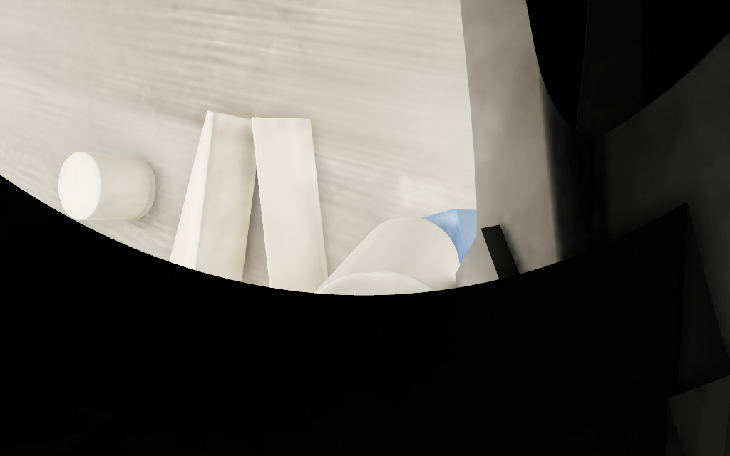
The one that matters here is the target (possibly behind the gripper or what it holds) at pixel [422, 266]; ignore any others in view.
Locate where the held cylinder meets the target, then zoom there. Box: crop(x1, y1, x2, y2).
crop(280, 120, 550, 390)
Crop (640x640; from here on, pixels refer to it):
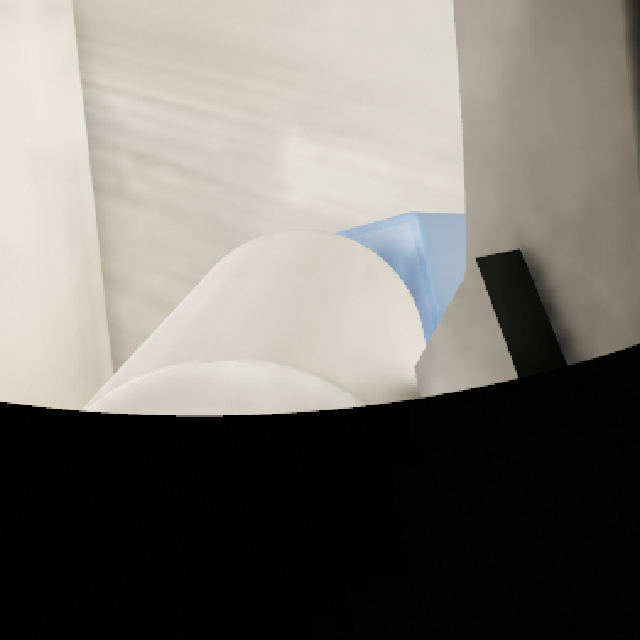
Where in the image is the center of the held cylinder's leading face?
(302, 349)
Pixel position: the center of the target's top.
(337, 348)
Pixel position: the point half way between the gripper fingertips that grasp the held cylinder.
(246, 453)
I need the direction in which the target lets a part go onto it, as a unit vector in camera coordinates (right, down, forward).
[0.51, -0.01, 0.86]
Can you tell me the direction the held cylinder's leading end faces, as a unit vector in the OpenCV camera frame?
[0.12, -0.11, 0.99]
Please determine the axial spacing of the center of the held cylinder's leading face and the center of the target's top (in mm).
9.9
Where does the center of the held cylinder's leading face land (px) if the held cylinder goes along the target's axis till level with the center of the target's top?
(338, 344)
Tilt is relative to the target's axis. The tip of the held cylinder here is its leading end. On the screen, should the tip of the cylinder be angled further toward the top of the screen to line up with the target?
No
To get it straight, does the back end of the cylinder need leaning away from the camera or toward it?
Away from the camera
